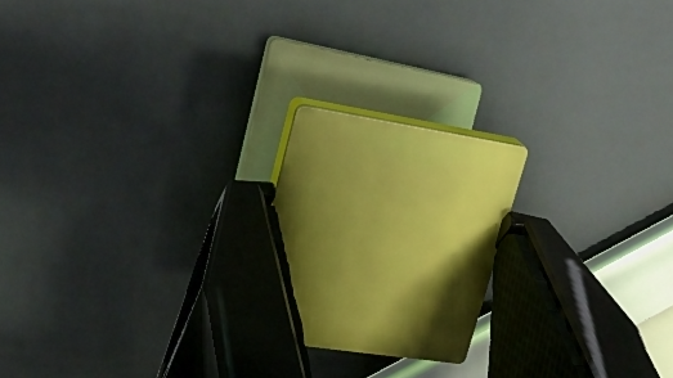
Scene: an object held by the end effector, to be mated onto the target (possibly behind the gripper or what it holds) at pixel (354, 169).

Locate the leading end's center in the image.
[378, 231]
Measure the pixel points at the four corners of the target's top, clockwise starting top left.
[271, 36], [484, 84], [430, 290], [220, 256]
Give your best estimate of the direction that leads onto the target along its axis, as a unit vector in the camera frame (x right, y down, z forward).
[-0.28, -0.25, 0.93]
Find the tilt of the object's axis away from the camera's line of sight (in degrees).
27
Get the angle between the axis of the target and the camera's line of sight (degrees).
19
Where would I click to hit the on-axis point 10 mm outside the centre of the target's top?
[374, 189]
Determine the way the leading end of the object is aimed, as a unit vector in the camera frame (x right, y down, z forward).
[-0.30, -0.33, 0.89]
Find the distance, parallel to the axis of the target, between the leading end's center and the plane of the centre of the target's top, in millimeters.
15.1 mm
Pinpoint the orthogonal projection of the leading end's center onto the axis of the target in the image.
[385, 201]
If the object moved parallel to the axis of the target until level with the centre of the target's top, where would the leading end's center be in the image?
[348, 196]
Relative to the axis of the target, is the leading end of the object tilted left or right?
Left
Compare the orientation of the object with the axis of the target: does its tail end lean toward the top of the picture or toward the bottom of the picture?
Down
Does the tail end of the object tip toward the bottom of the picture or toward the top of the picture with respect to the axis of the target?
Down
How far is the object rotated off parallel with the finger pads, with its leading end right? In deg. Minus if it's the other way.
0
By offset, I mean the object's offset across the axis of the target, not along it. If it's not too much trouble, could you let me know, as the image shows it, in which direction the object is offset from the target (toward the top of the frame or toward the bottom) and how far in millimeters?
Toward the bottom of the frame, 3.4 mm
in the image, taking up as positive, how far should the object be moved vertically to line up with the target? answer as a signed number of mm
+3.4 mm
